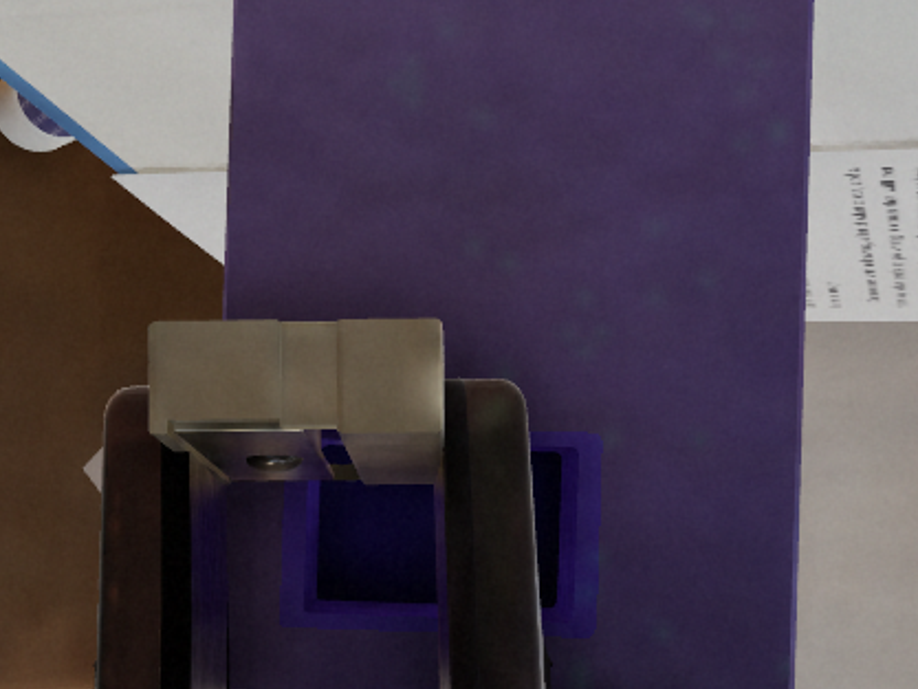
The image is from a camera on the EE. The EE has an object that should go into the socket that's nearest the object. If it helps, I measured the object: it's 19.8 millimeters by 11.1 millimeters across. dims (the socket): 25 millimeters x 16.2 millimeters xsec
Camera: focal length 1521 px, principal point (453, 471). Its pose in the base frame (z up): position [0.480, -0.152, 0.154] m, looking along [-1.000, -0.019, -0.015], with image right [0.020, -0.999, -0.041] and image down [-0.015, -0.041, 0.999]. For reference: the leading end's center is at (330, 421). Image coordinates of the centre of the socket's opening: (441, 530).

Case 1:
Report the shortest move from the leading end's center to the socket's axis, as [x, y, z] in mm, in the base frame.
[0.0, -10.1, 9.3]
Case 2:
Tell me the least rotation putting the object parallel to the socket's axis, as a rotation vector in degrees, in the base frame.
[0, 0, -1]
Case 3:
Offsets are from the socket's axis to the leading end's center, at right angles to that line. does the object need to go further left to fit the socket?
no
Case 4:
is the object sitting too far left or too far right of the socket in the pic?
too far left
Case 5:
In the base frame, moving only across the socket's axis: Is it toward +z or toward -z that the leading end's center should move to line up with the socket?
+z
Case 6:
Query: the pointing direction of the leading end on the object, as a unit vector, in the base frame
[-1.00, -0.02, -0.01]
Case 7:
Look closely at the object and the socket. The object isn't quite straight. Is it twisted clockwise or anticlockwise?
anticlockwise
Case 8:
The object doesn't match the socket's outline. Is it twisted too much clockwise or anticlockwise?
anticlockwise
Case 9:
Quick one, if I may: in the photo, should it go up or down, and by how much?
Down, 10 mm
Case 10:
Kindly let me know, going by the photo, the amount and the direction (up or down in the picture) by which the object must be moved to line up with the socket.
Down, 10 mm
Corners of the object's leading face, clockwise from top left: (215, 358), (443, 356), (445, 483), (216, 486)
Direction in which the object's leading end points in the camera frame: [0.00, 0.01, 1.00]
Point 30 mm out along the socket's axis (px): (446, 540)
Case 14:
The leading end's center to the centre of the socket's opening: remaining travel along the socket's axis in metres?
Unclear when looking along the axis: roughly 0.002 to 0.017 m. A look from the side would settle it.
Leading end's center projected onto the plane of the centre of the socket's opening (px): (336, 425)
